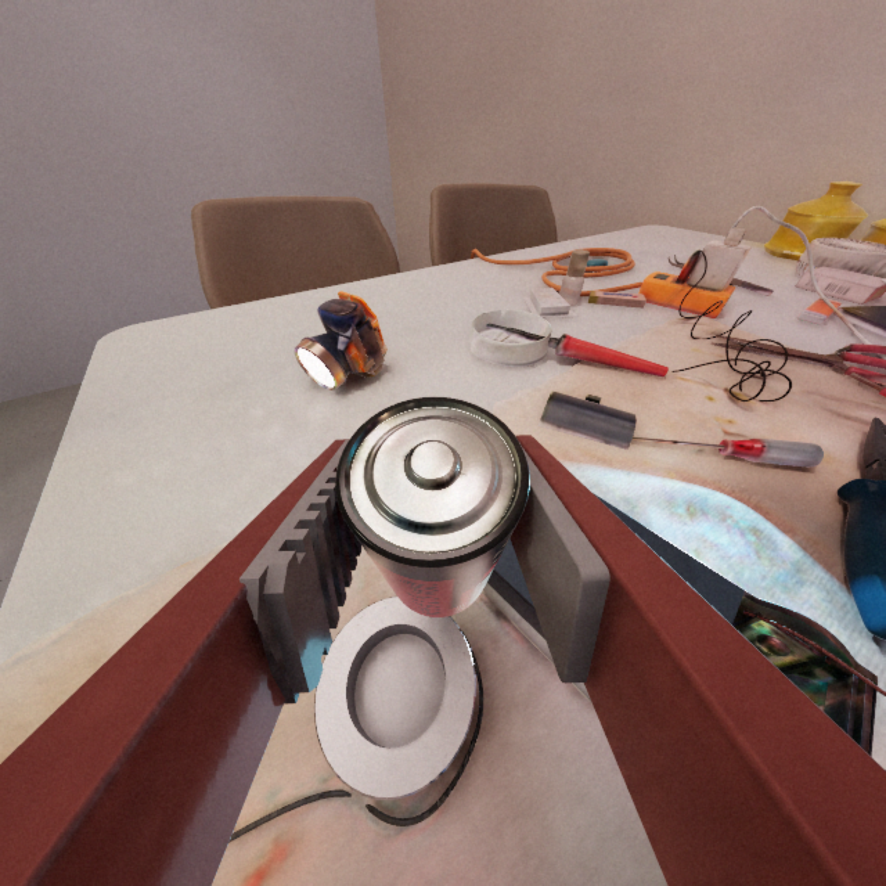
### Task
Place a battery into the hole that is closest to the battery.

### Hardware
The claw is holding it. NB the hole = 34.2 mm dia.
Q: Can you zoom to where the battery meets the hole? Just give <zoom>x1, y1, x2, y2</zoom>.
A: <zoom>210, 290, 740, 820</zoom>
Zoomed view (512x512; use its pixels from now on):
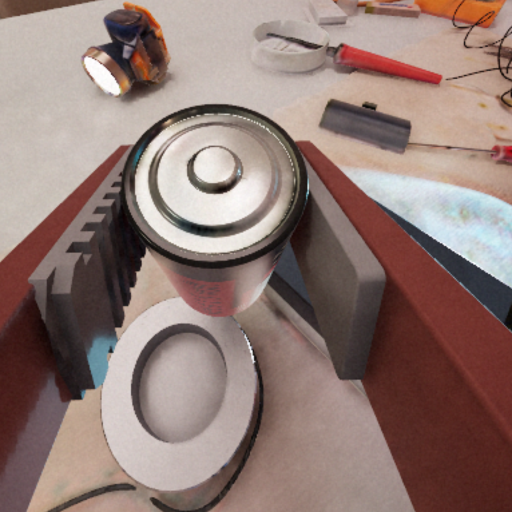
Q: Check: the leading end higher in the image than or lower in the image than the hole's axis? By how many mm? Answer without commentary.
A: higher, 25 mm
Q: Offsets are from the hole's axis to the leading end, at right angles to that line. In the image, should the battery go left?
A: Yes
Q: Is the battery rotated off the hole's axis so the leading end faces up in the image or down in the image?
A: up
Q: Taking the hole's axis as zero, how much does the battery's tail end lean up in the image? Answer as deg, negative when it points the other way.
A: -10
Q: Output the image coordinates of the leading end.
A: (220, 261)
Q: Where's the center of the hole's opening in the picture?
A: (179, 376)
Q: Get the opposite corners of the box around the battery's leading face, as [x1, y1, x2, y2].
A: [171, 216, 268, 317]
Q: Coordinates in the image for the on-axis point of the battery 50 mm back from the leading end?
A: (215, 190)
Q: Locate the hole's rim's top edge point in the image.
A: (184, 323)
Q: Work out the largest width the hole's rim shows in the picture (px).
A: 121 px
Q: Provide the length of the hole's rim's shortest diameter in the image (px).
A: 94 px
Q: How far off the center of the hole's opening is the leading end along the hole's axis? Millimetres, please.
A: Can't tell exactly when looking along the axis: probably 34 to 49 mm. A side view would help.
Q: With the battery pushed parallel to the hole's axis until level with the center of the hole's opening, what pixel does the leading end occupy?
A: (221, 303)
